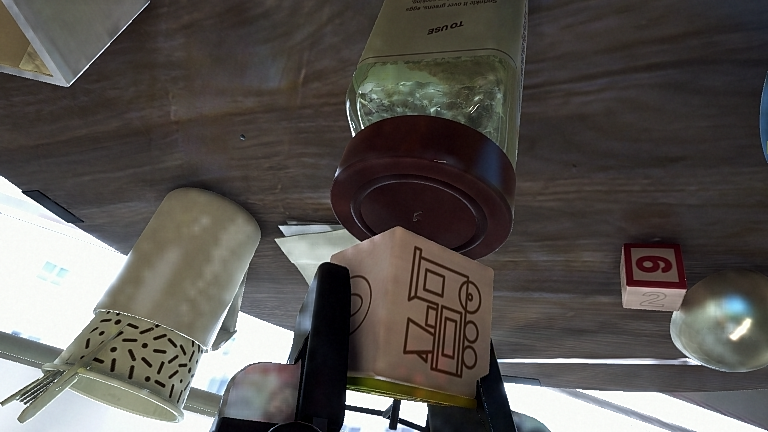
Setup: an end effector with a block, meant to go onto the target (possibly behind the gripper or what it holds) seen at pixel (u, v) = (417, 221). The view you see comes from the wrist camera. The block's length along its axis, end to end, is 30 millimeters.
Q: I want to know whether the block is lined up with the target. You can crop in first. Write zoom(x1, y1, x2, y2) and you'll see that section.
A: zoom(280, 22, 690, 432)
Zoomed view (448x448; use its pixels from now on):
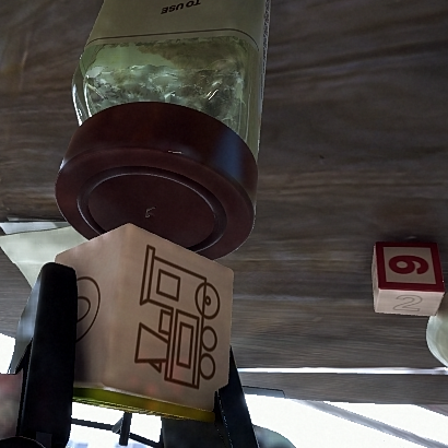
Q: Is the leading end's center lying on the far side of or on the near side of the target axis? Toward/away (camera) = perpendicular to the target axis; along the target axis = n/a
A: Far side
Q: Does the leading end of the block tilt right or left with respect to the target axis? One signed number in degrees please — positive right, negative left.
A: -4
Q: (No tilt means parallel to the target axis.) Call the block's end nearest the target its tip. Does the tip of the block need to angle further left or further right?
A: Further right
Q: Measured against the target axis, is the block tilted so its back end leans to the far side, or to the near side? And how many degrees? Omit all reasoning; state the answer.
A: 9° to the far side
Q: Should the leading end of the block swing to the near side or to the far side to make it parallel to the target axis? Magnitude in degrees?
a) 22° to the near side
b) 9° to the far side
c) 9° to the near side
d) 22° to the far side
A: b
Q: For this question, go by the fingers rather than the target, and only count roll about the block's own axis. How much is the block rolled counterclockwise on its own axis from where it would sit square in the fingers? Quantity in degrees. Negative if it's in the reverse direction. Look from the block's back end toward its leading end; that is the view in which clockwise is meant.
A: -13
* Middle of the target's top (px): (149, 218)
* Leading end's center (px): (141, 260)
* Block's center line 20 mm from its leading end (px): (127, 355)
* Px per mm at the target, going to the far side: 2.5
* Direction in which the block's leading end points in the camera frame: [0.16, -0.89, 0.42]
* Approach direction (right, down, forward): [0.23, -0.81, 0.55]
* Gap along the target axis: 10 mm
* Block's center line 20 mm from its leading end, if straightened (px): (120, 350)
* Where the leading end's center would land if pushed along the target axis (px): (149, 224)
